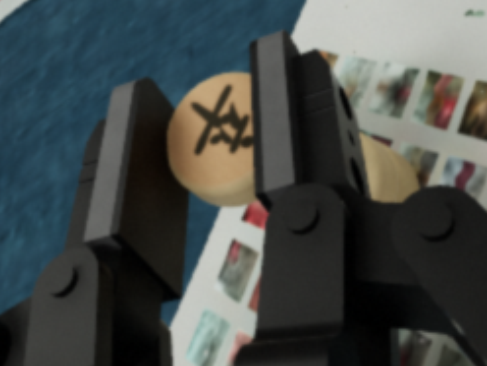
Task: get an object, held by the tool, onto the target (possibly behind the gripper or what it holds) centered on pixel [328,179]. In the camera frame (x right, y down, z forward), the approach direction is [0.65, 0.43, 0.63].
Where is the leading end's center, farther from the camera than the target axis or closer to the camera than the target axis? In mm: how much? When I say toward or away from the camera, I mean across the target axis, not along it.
Farther, 0.3 mm

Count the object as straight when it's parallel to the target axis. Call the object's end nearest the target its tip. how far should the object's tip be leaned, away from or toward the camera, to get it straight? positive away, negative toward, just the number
-12.6°

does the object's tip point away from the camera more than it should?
yes

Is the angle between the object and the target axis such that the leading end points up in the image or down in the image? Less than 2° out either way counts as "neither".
Down
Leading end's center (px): (241, 147)
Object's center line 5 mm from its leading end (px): (230, 137)
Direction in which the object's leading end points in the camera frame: [0.42, 0.53, 0.74]
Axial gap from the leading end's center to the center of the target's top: 29.5 mm
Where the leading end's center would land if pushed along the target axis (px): (324, 186)
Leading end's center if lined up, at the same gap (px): (245, 139)
